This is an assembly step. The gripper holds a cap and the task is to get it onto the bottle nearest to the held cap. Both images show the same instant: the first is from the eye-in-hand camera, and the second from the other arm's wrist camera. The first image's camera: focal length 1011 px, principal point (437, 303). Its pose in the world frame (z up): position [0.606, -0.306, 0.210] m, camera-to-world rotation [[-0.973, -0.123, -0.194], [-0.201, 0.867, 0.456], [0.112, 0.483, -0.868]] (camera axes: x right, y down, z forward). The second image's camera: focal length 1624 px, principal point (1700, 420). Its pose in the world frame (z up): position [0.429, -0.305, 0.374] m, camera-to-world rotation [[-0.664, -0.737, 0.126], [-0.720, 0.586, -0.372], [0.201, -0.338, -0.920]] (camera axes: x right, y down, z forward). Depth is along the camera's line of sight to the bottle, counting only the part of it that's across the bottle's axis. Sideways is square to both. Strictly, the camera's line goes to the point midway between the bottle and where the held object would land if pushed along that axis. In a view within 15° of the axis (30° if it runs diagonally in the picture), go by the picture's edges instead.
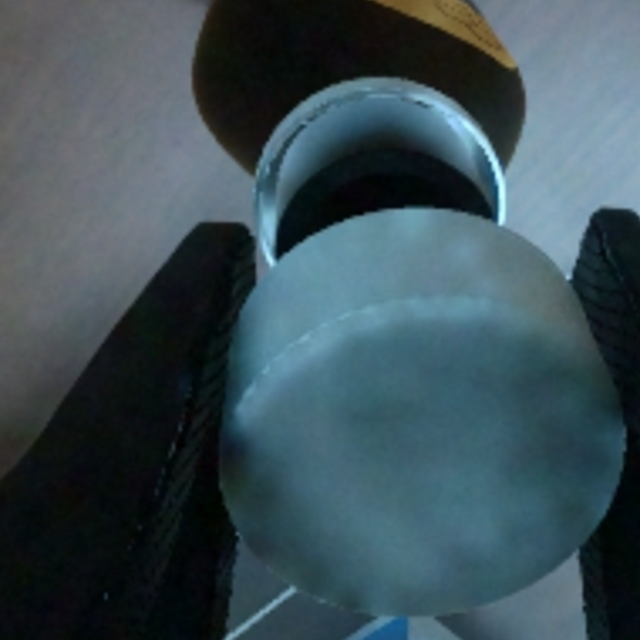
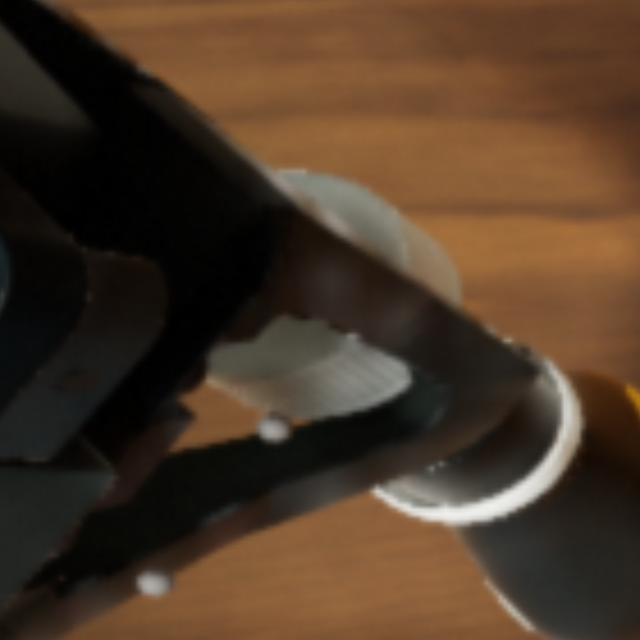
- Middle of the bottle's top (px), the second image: (419, 395)
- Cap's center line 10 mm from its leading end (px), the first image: (422, 445)
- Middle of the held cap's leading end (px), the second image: (333, 314)
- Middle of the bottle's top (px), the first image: (388, 258)
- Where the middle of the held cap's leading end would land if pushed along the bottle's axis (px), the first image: (389, 238)

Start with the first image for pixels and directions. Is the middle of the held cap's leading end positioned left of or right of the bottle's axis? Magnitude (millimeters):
0.5 mm right

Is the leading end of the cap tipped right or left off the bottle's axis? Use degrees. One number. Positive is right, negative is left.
1
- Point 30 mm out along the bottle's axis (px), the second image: (302, 315)

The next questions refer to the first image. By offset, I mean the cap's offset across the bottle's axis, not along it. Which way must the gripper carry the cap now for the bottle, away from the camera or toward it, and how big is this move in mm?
Away from the camera, 2.4 mm.

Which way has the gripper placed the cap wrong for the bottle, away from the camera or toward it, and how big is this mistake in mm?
Toward the camera, 2.4 mm.
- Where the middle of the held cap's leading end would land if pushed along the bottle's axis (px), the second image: (434, 384)
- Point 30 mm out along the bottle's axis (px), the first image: (413, 419)
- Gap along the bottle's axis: 26.6 mm
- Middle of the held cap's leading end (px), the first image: (411, 372)
